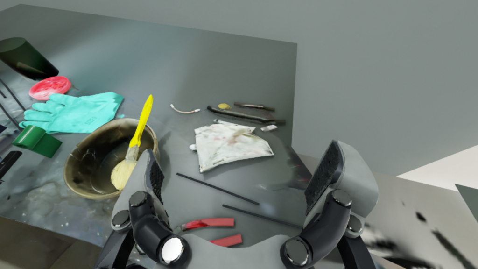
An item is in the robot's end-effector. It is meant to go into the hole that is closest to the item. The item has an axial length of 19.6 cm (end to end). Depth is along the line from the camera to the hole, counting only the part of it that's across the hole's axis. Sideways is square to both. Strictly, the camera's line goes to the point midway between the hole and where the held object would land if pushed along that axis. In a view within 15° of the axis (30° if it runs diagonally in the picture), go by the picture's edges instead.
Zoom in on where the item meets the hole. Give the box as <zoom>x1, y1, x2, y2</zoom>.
<zoom>0, 120, 100, 220</zoom>
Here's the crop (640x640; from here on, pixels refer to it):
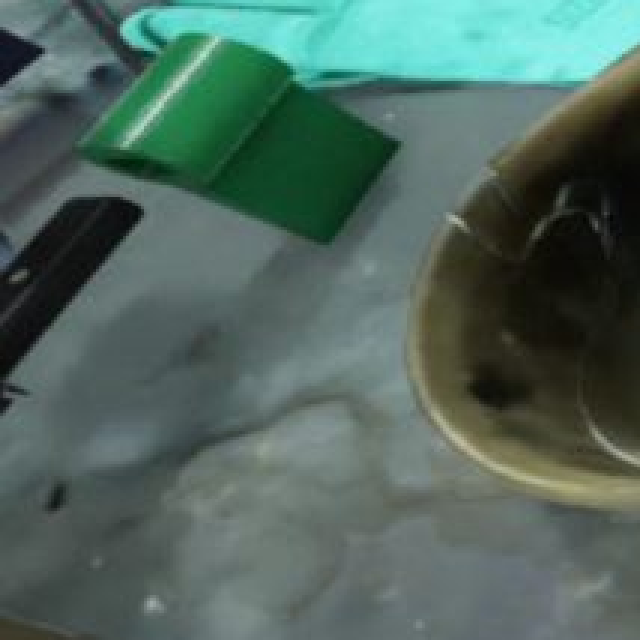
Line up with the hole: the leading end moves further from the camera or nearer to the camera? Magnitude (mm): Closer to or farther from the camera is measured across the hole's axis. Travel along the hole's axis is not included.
Can't tell exactly from this view: probably between 11.0 mm nearer and 2.0 mm further. I'd look again from closer, or from another side.
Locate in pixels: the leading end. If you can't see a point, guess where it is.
[112, 200]
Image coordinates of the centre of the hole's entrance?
[141, 167]
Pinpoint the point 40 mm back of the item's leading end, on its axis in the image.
[12, 314]
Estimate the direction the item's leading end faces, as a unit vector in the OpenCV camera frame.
[0.00, -0.83, 0.56]
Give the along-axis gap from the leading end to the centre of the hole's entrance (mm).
12.4 mm
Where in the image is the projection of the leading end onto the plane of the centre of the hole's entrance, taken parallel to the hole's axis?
[140, 167]
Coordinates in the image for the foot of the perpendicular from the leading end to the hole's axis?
[113, 200]
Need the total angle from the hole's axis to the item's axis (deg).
1°
